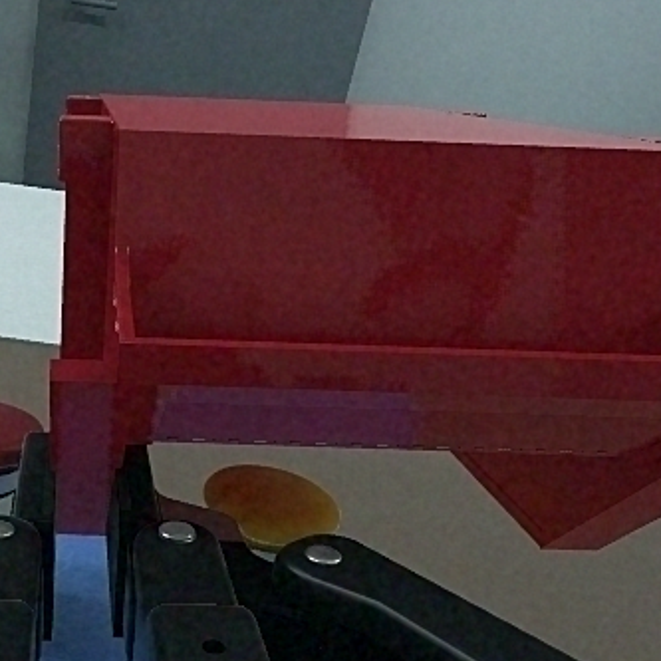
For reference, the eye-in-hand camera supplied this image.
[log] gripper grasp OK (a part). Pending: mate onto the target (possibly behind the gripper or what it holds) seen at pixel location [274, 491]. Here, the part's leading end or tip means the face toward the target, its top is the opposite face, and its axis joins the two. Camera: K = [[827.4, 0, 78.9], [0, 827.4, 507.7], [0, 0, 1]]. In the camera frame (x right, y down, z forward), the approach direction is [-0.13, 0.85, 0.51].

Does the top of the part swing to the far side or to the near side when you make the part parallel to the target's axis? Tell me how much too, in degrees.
0°
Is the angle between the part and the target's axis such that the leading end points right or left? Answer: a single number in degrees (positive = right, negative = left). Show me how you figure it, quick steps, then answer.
Leading end at (259, 412)
50 mm back along its center line: (287, 224)
If it were straight, that would be at (308, 227)
The difference has a component of 20.8 px left
At about 4.11 px/mm, that's 20.8 / 4.11 = 5.1 mm
Its top leans asin(5.1 / 50) = 6° that way, so its leading end points right
So: 6
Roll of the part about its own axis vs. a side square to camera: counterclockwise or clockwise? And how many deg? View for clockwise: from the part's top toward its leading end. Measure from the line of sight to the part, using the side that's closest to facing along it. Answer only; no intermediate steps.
Counterclockwise, 14°
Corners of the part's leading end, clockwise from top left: (63, 331), (377, 342), (600, 554), (51, 537)
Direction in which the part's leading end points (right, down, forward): [-0.04, 0.88, 0.48]
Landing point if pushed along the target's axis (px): (240, 483)
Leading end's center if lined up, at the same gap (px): (294, 420)
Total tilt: 6°
